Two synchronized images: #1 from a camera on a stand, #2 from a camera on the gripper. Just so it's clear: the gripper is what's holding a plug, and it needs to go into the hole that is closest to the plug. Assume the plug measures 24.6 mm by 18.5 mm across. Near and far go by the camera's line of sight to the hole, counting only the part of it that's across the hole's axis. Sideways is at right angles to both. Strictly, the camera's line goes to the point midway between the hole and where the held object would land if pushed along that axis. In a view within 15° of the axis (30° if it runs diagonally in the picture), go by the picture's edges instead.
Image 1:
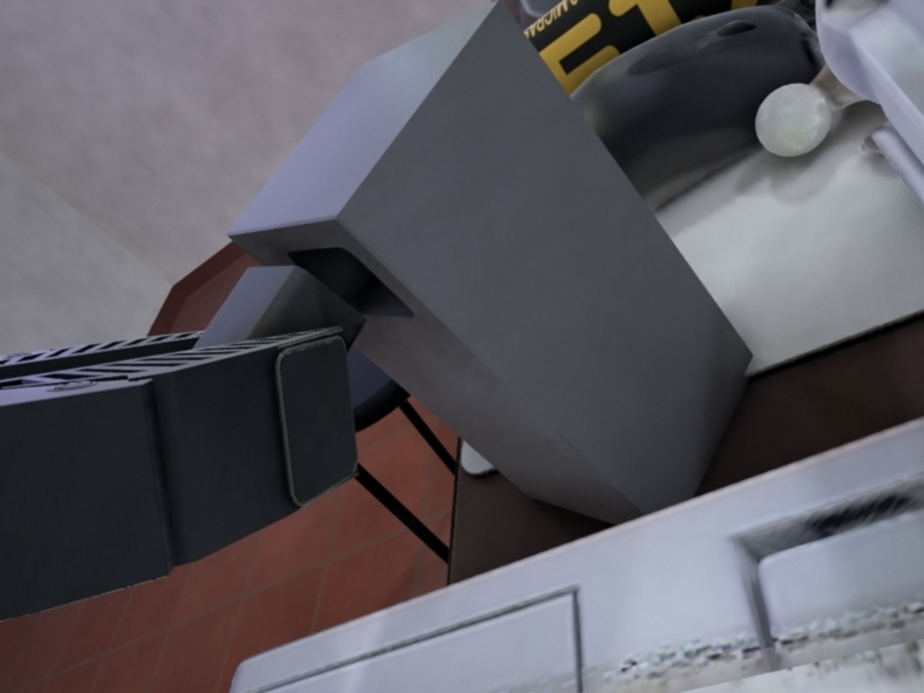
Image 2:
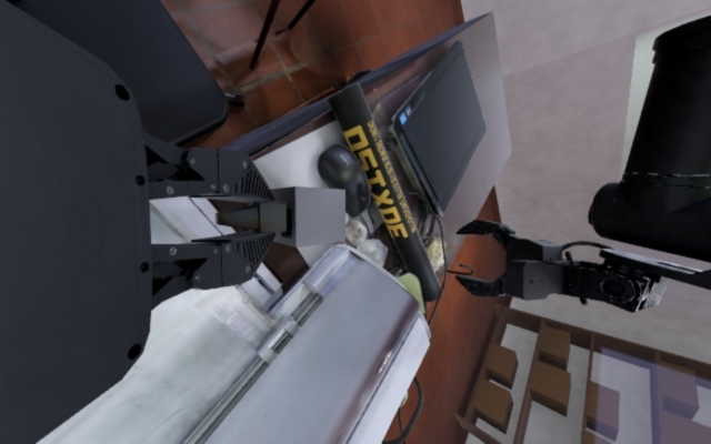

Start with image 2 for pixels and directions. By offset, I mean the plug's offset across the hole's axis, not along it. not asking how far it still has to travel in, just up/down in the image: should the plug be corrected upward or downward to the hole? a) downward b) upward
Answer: a
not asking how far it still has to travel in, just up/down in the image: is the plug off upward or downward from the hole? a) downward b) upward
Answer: b
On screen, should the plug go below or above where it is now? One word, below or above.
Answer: below
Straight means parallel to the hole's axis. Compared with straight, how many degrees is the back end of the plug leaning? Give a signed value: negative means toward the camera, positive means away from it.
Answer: +4°
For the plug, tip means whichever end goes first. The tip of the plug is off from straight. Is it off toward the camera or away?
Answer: toward
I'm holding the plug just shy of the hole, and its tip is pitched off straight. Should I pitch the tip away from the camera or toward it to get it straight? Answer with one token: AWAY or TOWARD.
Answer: AWAY
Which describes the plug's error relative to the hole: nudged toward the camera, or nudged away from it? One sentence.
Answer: It's nudged toward the camera.
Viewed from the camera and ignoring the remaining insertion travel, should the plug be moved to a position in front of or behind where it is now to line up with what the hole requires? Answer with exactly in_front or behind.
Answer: behind
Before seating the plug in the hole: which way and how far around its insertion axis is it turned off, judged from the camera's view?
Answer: clockwise 2°
